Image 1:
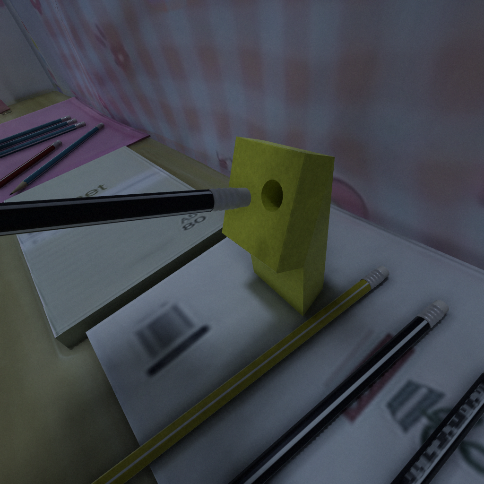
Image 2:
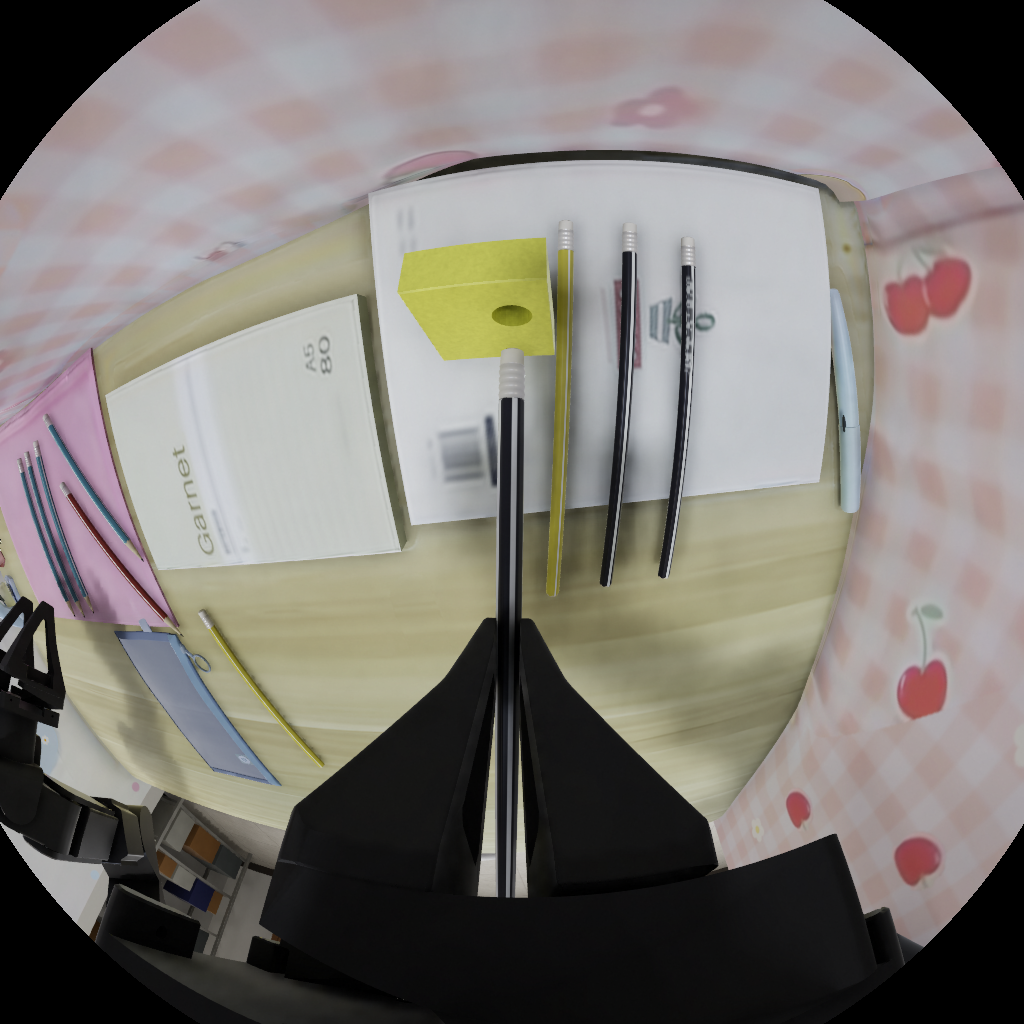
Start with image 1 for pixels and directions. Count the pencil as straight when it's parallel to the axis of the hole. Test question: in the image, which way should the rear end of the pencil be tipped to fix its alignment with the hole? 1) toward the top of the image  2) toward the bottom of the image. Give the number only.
1
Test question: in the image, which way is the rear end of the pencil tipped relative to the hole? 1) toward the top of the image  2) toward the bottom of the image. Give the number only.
2
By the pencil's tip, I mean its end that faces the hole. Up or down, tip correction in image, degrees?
Down 4°
